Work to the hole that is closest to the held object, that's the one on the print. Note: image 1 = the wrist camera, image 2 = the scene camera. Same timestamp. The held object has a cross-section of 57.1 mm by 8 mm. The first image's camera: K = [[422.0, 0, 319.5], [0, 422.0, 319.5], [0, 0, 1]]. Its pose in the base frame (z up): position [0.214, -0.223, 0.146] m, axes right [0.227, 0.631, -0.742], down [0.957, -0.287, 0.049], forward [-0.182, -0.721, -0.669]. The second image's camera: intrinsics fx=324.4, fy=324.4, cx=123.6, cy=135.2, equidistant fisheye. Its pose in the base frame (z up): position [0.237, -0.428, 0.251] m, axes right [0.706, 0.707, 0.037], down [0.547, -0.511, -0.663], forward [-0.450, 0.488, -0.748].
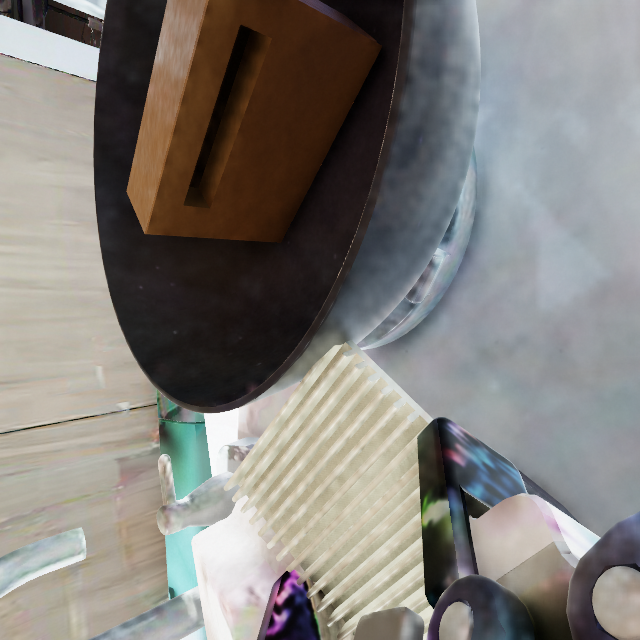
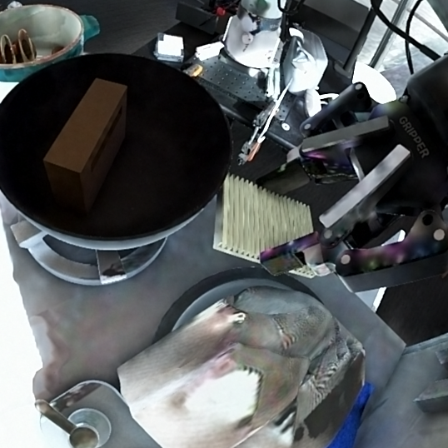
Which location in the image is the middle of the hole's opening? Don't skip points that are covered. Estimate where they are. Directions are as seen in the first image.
(222, 130)

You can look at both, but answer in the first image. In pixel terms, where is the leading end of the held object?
(279, 418)

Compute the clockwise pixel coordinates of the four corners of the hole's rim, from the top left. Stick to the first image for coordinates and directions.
(240, 24), (272, 38), (210, 208), (183, 205)

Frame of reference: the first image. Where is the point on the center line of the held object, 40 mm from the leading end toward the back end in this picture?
(392, 548)

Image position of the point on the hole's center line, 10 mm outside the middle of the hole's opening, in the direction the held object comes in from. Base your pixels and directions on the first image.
(234, 147)

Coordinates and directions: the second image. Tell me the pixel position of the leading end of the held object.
(219, 206)

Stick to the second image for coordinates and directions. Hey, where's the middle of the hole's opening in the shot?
(107, 137)

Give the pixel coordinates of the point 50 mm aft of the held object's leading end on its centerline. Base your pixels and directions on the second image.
(281, 229)

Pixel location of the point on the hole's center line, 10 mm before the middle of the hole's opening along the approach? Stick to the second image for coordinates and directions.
(120, 141)

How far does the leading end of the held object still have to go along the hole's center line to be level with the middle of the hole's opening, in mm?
86.2 mm

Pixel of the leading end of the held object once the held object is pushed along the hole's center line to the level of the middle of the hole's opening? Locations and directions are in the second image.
(89, 165)

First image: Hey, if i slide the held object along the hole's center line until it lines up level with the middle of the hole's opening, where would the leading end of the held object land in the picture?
(175, 210)

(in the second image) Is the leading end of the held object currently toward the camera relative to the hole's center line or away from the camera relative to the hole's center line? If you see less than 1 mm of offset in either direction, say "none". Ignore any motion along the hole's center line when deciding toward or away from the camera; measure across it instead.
Toward

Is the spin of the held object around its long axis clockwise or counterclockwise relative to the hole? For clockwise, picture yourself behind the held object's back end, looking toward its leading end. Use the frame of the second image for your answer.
Clockwise

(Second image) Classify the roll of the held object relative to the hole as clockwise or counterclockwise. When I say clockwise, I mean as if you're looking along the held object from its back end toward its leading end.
Clockwise

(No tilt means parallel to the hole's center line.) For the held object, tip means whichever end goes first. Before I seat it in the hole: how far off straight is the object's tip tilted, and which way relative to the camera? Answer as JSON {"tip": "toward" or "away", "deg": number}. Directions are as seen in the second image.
{"tip": "toward", "deg": 14}

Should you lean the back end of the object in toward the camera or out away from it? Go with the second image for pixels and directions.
toward

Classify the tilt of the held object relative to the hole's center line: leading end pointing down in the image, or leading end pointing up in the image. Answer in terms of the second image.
Up

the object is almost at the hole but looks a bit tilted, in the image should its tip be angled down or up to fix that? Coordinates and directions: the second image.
its tip should be angled down.

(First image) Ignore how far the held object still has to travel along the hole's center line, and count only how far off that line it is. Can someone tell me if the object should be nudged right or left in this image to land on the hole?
It should be nudged right.

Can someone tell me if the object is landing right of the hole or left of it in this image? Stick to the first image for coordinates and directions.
It's landing left of it.
